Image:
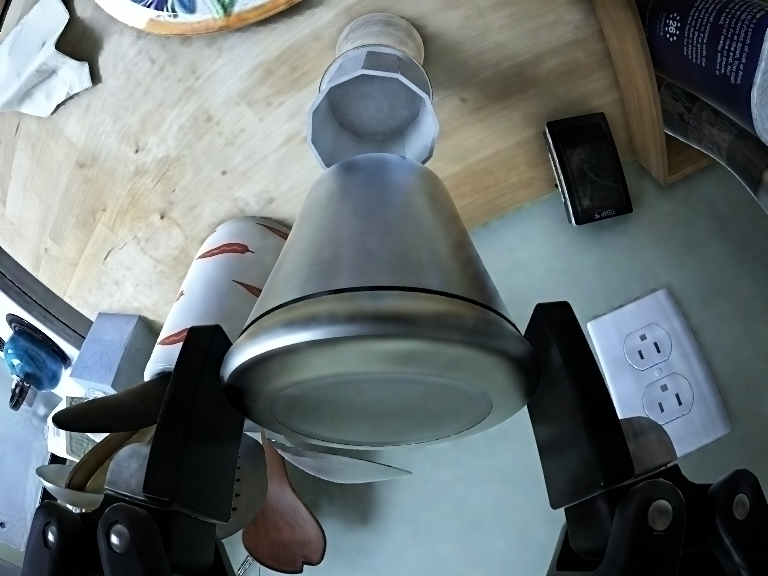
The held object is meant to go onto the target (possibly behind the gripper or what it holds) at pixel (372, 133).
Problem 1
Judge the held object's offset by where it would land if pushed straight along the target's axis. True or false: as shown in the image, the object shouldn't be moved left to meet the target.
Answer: False

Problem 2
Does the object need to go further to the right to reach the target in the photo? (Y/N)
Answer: N

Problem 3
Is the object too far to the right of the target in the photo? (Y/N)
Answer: Y

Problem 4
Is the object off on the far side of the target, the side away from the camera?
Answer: Yes

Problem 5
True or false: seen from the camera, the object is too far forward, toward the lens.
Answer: False
